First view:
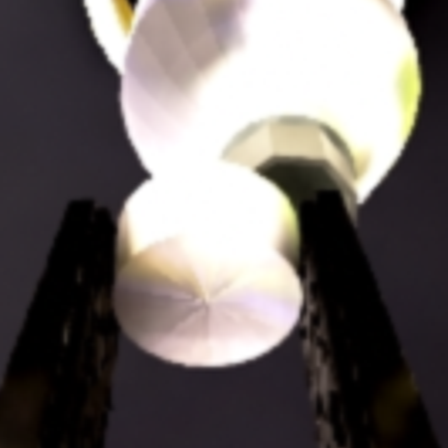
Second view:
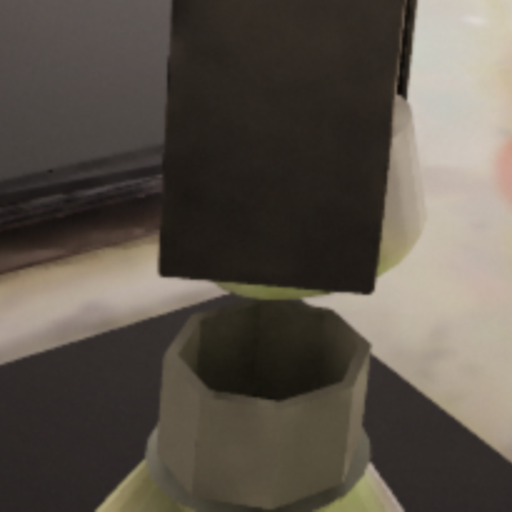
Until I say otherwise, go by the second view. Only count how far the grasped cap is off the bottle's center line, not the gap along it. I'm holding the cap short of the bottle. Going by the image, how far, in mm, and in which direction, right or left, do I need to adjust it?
3.6 mm, left
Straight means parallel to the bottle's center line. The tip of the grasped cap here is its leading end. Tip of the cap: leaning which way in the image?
Right
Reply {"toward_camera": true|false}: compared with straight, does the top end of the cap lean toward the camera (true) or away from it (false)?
{"toward_camera": false}
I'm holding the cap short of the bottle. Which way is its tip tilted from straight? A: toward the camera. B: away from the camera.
A
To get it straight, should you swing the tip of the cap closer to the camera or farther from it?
farther
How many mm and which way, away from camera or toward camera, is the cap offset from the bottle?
13.9 mm away from the camera.
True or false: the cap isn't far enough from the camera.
False
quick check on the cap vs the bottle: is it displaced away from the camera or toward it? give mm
away from the camera, 13.9 mm
